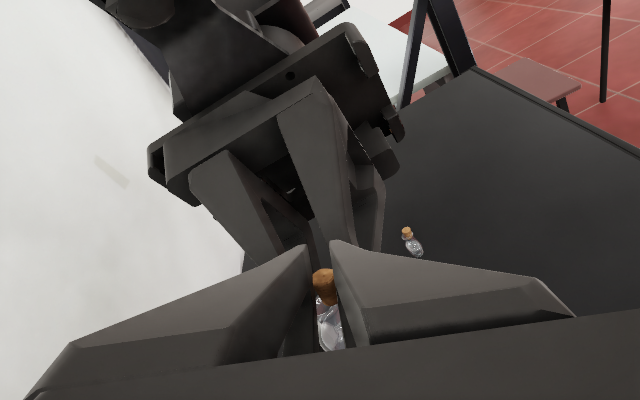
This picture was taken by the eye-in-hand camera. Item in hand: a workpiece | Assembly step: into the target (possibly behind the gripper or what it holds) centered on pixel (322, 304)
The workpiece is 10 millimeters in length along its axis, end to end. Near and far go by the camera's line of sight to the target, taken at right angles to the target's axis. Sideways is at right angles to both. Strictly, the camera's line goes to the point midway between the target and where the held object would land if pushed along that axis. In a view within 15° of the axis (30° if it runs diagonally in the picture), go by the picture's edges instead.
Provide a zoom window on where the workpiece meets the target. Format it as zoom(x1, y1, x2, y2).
zoom(280, 240, 380, 340)
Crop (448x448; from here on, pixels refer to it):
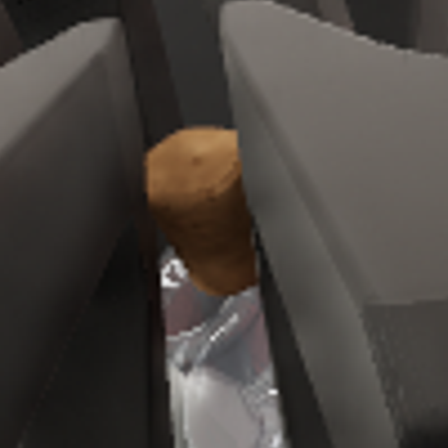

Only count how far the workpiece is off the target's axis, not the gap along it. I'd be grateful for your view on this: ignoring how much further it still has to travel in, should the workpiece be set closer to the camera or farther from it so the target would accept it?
farther

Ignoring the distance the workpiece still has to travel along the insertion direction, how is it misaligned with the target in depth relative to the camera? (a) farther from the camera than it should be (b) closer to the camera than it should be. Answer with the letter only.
b

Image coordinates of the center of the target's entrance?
(189, 288)

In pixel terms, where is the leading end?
(235, 274)

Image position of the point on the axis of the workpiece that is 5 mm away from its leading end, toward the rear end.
(212, 218)

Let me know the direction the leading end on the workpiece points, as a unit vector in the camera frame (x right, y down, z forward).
[0.31, 0.84, 0.45]

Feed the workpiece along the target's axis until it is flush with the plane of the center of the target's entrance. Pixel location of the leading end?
(243, 284)
